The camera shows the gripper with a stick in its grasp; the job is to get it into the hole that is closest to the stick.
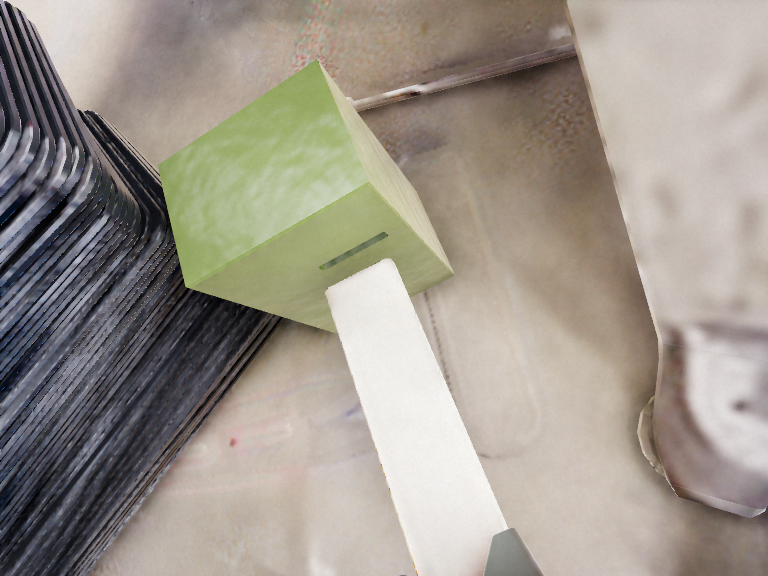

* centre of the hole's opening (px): [353, 251]
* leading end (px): [358, 274]
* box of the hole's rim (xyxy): [317, 231, 389, 270]
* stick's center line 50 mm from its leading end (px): [438, 488]
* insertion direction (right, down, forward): [-0.35, -0.87, 0.35]
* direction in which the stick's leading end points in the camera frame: [-0.33, -0.81, 0.49]
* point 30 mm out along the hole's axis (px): [397, 367]
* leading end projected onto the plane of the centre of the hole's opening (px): [349, 253]
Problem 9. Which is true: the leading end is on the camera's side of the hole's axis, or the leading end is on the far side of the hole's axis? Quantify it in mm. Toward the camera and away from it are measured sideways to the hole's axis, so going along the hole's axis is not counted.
far side, 0.1 mm
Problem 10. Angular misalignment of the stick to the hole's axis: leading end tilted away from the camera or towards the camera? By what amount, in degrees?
away, 8°
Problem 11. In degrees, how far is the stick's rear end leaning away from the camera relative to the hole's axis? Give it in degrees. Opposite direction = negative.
-8
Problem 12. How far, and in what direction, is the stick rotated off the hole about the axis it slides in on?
5 degrees clockwise
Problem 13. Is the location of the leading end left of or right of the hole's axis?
left
